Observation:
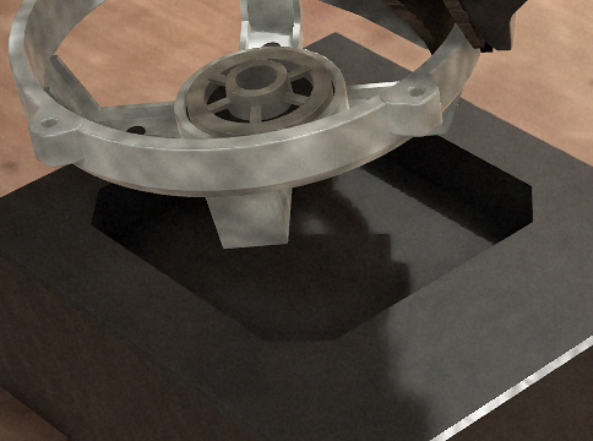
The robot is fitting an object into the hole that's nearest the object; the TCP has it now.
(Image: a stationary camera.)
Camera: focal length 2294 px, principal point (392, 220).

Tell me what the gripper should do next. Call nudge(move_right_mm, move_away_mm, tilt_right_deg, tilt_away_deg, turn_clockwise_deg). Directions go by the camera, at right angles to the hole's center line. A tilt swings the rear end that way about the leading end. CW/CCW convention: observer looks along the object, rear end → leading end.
nudge(8.1, -10.4, 5, 3, 1)
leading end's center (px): (266, 131)
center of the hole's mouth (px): (312, 205)
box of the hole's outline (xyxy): [64, 74, 564, 362]
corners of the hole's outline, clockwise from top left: (64, 207), (326, 74), (564, 203), (297, 362)
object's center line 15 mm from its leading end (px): (254, 68)
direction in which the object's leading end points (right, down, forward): [0.11, 0.78, 0.62]
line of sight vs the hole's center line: 55°
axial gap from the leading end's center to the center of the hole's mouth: 10.8 mm
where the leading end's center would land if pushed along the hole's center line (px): (269, 177)
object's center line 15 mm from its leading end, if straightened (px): (261, 65)
